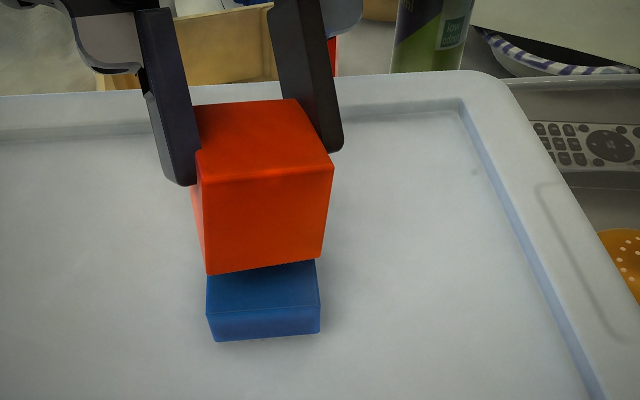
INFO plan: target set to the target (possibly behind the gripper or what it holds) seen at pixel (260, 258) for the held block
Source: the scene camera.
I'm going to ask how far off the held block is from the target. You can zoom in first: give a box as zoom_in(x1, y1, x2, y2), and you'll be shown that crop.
zoom_in(80, 70, 410, 400)
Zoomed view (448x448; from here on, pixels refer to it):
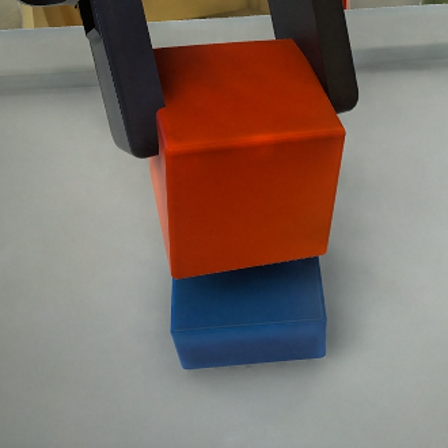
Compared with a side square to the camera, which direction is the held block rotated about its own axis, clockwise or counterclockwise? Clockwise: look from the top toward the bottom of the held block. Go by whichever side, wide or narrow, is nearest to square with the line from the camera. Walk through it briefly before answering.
Across its bottom, its midline runs from [159, 224] to [305, 203]
Square to the camera, that would run from [159, 211] to [308, 215]
So it's rolled about 14° counterclockwise
So: Counterclockwise
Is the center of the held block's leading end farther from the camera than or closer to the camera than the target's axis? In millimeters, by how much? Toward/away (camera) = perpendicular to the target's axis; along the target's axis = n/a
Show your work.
Bottom at [234, 213], target at [245, 255]
Gap along the axis ≈ 10.3 mm
Pushed straight on, it lands at [239, 244]
Its miss has a component of 12.4 px farther from the camera
Scale that way ≈ 3.98 px/mm
Offset = 12.4 / 3.98 = 3.1 mm
So: 3.1 mm farther
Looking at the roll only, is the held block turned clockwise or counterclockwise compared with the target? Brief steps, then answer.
Across its bottom, its midline runs from [159, 224] to [305, 203]
Matched to the target, that would run from [159, 213] to [308, 212]
So it's rolled about 11° counterclockwise
So: Counterclockwise
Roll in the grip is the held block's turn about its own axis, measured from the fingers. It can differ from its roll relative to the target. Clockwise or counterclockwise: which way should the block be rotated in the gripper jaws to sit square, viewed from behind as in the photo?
Counterclockwise
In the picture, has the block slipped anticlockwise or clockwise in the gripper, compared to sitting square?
clockwise
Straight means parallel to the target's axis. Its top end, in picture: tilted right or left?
right
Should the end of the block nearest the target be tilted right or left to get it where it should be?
right
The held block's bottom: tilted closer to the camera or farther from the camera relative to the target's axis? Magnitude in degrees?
7 degrees closer
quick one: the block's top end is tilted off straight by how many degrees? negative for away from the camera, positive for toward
-7°
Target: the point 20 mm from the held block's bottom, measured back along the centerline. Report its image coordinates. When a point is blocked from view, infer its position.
[237, 132]
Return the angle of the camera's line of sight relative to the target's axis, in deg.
35
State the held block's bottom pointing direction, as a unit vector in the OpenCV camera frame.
[-0.11, 0.75, 0.65]
